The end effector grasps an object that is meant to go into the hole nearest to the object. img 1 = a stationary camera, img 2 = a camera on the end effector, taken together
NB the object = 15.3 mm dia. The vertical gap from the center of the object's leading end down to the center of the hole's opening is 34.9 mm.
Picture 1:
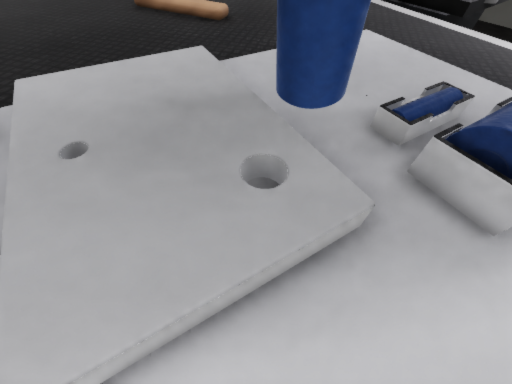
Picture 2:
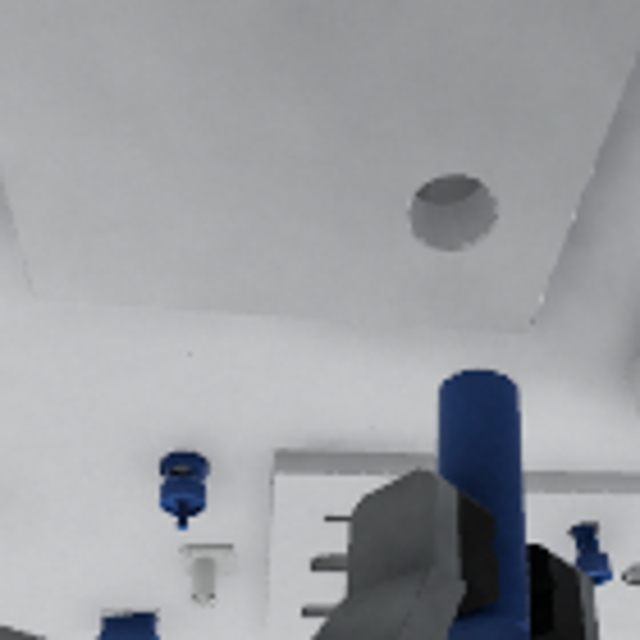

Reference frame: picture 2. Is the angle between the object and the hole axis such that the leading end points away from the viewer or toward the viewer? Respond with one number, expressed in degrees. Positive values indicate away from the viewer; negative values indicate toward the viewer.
1
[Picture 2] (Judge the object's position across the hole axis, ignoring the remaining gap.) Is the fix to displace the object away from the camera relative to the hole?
No
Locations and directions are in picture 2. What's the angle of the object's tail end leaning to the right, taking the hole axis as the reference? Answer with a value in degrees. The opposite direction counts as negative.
-7
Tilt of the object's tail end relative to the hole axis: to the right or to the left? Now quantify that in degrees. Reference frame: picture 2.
Left, 7°
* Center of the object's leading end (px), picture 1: (310, 88)
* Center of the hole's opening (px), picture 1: (264, 169)
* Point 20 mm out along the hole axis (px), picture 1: (267, 122)
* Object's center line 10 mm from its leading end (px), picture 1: (316, 40)
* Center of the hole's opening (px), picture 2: (453, 215)
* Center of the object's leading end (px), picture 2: (478, 394)
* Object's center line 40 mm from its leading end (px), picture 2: (481, 586)
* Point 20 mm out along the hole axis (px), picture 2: (466, 290)
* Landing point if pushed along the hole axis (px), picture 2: (456, 261)
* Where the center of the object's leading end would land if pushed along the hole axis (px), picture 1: (288, 187)
